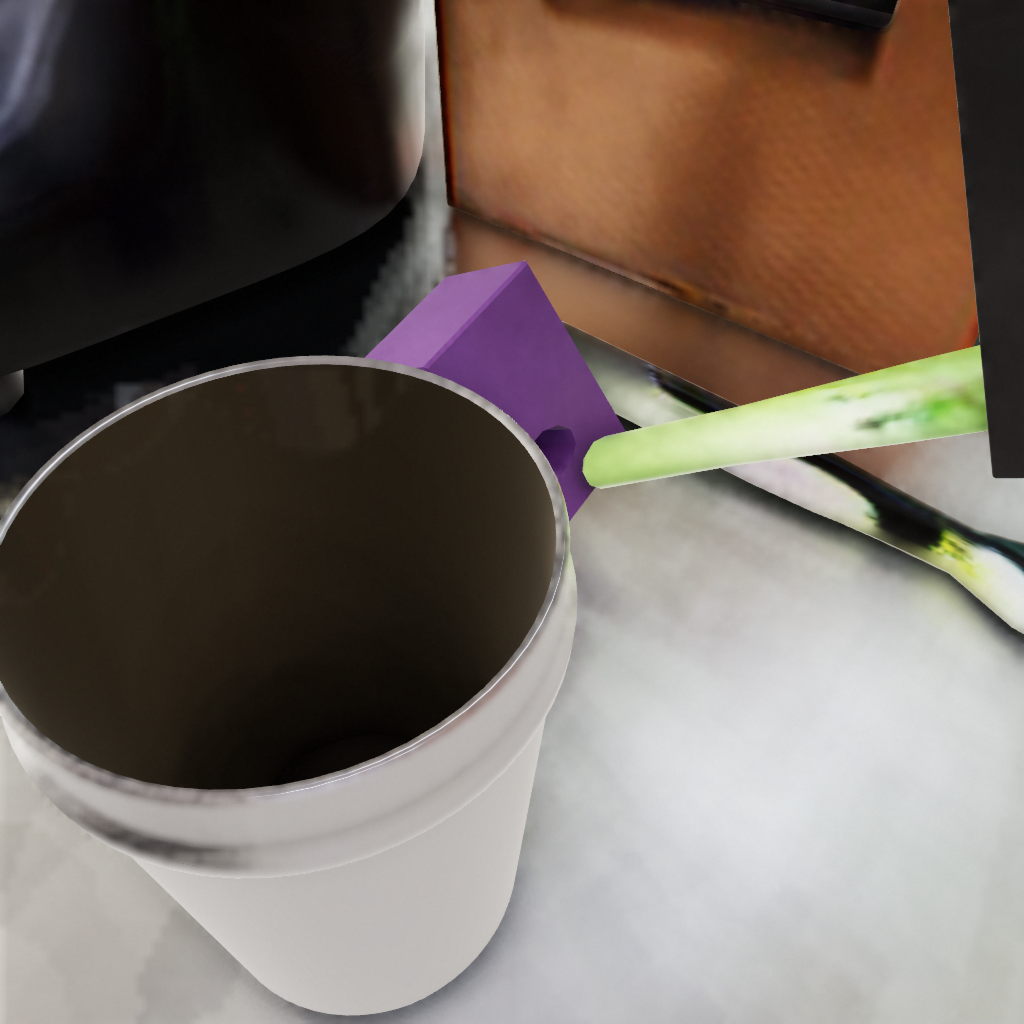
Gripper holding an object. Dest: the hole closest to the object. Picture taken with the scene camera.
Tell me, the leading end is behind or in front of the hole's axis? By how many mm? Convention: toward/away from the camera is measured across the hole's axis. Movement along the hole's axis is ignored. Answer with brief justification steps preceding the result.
Leading end at (594, 464), hole at (551, 453)
Gap along the axis ≈ 3.8 mm
Pushed straight in, it lands at (578, 463)
Its miss has a component of 27.1 px away from the viewer
Scale that way ≈ 4.13 px/mm
Offset = 27.1 / 4.13 = 6.6 mm
Answer: Behind, 6.6 mm
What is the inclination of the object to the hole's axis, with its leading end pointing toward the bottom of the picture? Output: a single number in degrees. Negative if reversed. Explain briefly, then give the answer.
Leading end at (594, 464)
50 mm back along its center line: (879, 407)
If it were straight, that would be at (864, 471)
The difference has a component of 65.2 px toward the top of the picture
At about 7.41 px/mm, that's 65.2 / 7.41 = 8.8 mm
Its back end leans asin(8.8 / 50) = 10° that way, so its leading end points toward the bottom of the picture
Answer: 10
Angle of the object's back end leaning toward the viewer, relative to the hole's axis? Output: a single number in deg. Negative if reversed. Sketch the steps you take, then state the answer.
If it were straight, the object would be seen about 46° from end-on
It's seen about 53° from end-on
Its back end leans 53 - 46 = 7° away from the viewer, so its leading end points toward the viewer
Answer: -7
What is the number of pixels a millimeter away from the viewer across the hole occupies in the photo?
4.2
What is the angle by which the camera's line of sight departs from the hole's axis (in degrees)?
43°
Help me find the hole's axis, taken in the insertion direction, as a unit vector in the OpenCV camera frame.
[-0.66, -0.06, 0.75]
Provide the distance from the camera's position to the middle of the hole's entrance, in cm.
16.4 cm
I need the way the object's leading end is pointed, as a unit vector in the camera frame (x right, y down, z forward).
[-0.73, 0.12, 0.68]
